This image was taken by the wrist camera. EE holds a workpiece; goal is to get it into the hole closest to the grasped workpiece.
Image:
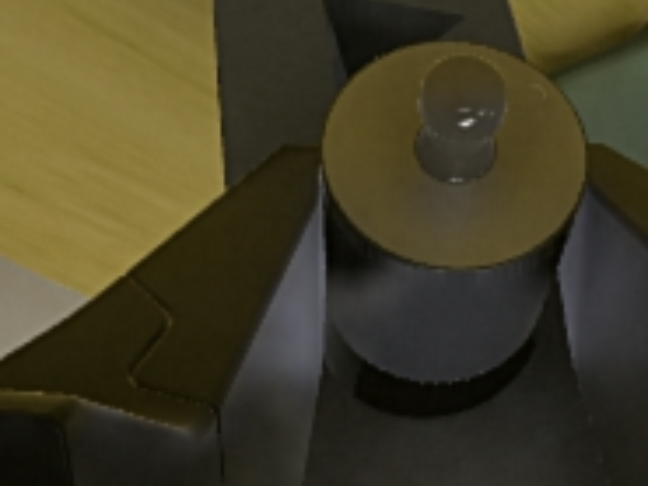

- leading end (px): (434, 280)
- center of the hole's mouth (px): (428, 314)
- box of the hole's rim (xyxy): [317, 218, 542, 418]
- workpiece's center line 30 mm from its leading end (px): (458, 128)
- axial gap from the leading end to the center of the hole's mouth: 7.7 mm
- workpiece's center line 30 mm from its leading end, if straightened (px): (388, 111)
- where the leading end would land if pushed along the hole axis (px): (442, 312)

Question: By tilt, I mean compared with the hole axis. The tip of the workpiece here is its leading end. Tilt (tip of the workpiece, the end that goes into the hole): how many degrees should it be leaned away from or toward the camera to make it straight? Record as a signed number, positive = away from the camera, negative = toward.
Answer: -6°

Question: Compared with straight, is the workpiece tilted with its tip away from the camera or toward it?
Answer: It's tilted with its tip away from the camera.

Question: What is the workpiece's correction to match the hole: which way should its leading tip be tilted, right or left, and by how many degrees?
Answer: Right, 10 degrees

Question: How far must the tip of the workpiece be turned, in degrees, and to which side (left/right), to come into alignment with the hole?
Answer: 10 degrees, right
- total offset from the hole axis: 1.6 mm
